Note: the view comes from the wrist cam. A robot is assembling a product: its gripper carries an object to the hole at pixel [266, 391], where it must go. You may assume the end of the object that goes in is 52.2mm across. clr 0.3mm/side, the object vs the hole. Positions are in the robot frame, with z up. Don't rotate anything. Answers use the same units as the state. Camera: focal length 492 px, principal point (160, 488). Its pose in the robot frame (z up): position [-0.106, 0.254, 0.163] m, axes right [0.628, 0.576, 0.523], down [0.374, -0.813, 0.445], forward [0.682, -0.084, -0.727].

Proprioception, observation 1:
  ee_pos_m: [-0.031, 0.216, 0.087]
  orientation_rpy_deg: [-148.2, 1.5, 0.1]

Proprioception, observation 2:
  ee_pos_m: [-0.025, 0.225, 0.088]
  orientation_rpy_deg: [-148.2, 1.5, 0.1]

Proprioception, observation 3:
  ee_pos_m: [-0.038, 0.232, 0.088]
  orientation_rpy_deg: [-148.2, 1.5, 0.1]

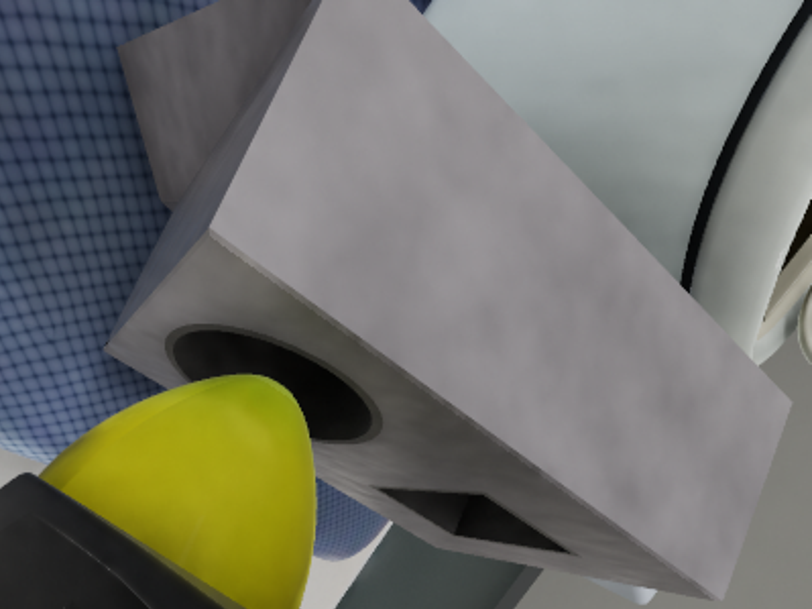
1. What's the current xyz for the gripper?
[-0.038, 0.232, 0.088]
